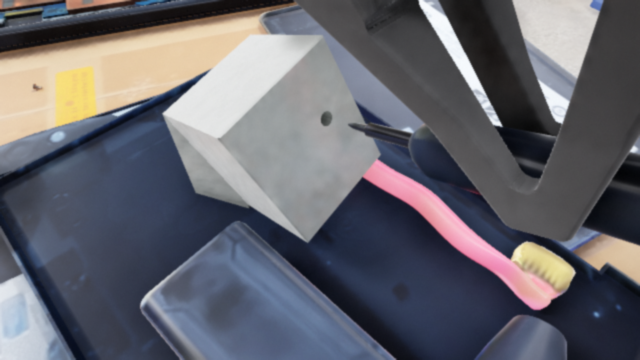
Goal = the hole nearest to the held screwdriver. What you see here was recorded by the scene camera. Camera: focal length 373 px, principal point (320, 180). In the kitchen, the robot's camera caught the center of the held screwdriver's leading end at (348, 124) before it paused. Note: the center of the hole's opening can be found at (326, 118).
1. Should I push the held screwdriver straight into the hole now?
Yes. It's lined up and straight, so slide it straight in.
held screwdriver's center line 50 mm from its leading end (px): (478, 158)
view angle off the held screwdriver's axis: 47 degrees
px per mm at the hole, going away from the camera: 1.9
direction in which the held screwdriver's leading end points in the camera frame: [-0.66, -0.29, 0.70]
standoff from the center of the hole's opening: 12 mm
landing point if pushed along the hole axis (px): (326, 118)
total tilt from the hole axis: 1 degree
